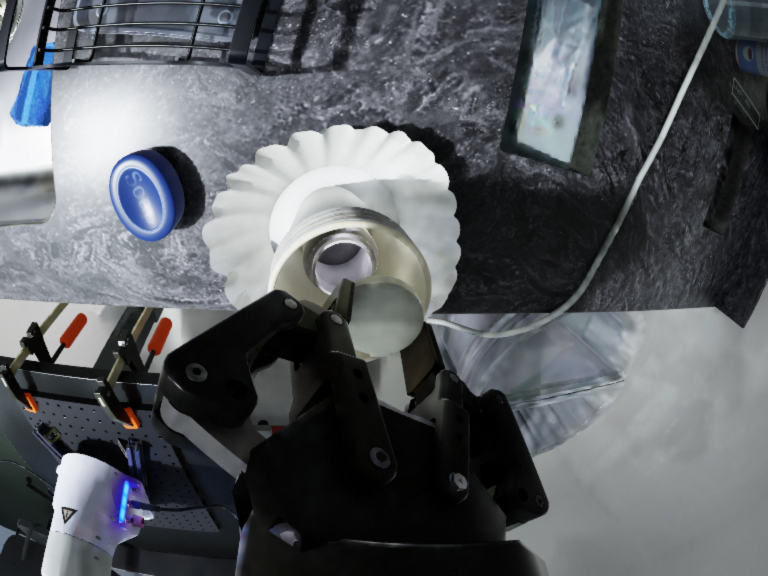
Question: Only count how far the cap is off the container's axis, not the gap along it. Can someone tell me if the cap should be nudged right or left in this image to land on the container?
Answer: It should be nudged left.

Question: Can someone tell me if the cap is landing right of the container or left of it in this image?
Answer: It's landing right of it.

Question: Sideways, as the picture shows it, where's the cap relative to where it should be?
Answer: Too far right

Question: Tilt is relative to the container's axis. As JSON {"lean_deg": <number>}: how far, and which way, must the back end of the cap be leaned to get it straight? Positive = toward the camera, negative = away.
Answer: {"lean_deg": -4}

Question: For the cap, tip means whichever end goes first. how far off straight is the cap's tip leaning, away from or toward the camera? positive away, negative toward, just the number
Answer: +4°

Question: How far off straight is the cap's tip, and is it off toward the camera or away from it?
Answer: 4°, away from the camera

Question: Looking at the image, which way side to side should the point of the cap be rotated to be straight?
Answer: Left

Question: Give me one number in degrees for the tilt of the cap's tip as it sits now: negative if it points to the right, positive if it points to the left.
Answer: -12°

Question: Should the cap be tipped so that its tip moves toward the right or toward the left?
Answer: Its tip should move toward the left.

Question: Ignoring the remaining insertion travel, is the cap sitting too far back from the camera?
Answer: Yes.
